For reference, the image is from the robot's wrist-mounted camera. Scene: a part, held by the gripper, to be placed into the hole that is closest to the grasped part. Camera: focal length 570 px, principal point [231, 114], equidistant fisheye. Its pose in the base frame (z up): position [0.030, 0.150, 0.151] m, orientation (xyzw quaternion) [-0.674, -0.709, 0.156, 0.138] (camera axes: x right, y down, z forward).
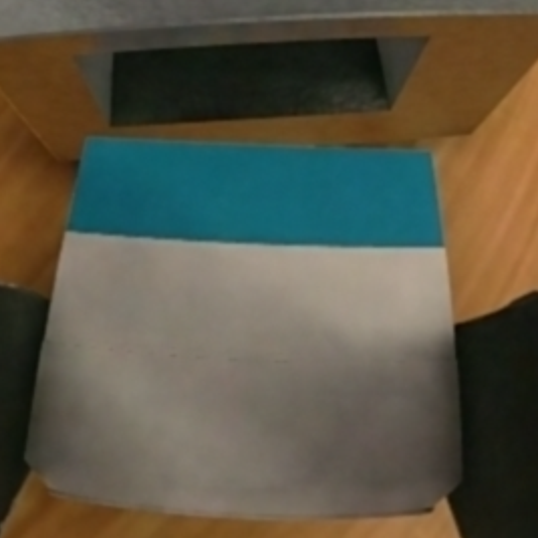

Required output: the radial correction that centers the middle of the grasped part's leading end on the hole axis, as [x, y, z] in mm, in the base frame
[0.0, 0.3, 7.5]

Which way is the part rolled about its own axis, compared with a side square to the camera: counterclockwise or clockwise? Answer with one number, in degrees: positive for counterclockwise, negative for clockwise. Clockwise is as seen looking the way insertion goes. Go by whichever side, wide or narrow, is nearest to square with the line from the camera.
-0.2

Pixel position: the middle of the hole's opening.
[252, 86]

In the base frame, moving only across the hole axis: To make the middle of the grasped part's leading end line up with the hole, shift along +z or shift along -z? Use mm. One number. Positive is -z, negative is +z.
-7.5

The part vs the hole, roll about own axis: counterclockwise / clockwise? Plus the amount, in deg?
clockwise, 0.1°

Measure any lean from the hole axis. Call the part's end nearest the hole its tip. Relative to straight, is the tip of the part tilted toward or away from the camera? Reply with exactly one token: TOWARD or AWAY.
AWAY

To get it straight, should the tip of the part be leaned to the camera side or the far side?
Lean it 12.5° to the camera side.

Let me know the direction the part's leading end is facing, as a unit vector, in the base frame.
[-0.98, 0.00, -0.21]

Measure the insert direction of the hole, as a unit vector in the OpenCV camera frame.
[-0.06, -0.91, 0.41]

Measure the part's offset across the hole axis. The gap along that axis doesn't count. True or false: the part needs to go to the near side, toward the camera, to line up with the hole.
True

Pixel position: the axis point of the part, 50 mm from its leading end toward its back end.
[244, 444]

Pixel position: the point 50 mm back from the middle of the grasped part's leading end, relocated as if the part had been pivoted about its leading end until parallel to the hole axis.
[275, 440]

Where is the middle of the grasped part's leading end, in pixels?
[257, 188]

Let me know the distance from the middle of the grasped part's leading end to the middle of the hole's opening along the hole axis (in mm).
19.2 mm

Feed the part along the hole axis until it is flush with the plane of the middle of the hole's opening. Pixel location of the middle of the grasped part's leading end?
[250, 102]

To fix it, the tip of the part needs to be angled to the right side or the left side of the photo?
It needs to be angled to the left side.

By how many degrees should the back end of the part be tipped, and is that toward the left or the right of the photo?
5.8°, toward the right.

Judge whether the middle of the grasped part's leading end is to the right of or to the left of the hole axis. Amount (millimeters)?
left, 0.7 mm

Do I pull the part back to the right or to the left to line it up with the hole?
right

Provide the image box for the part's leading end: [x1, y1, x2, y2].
[85, 137, 432, 225]
